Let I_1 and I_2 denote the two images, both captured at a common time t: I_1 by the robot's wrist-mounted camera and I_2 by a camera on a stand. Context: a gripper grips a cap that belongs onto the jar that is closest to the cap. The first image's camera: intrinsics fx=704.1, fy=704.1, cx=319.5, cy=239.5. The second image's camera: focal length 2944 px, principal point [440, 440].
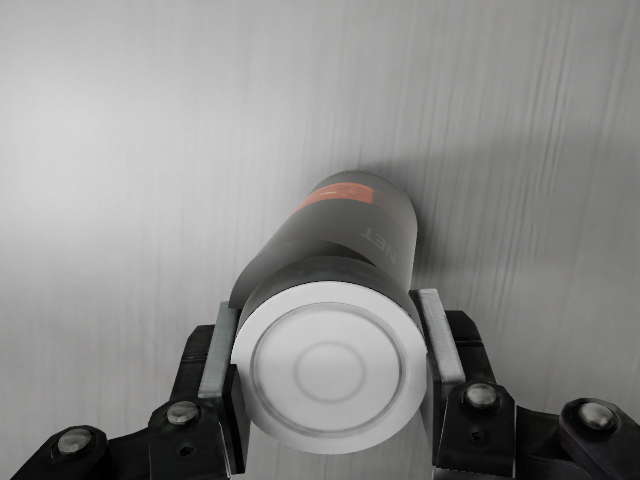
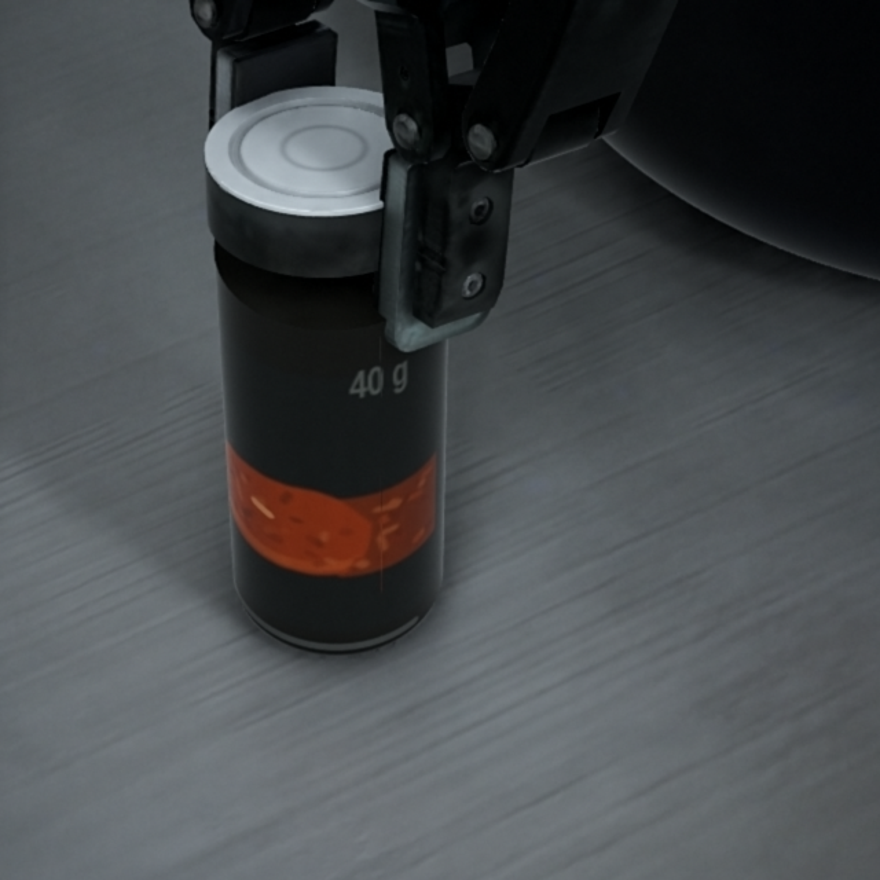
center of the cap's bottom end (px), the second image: [325, 211]
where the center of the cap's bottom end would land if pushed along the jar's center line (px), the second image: [325, 227]
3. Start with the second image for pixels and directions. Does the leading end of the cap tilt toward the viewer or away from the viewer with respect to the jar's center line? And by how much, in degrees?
toward, 10.2 deg
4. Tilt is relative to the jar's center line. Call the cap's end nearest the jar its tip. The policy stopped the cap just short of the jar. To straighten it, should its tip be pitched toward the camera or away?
Its tip should be pitched away from the camera.
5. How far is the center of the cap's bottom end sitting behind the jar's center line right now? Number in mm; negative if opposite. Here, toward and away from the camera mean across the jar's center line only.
+4.4
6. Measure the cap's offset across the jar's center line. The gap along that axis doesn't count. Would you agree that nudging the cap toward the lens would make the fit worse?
No
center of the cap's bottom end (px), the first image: [329, 341]
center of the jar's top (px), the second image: [331, 245]
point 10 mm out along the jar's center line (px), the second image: [330, 201]
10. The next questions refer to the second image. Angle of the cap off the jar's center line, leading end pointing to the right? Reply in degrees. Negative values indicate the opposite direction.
-0.5
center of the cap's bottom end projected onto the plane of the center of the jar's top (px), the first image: [332, 334]
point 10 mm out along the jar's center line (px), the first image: [306, 344]
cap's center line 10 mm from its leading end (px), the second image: [324, 161]
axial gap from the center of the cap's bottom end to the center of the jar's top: 3.8 mm
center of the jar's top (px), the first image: [313, 326]
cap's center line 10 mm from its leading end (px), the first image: [329, 365]
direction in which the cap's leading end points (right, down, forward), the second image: [-0.01, 0.80, 0.60]
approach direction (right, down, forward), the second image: [-0.01, 0.68, 0.73]
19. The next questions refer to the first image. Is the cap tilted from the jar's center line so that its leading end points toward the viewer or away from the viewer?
toward
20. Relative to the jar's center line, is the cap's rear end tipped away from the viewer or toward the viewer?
away
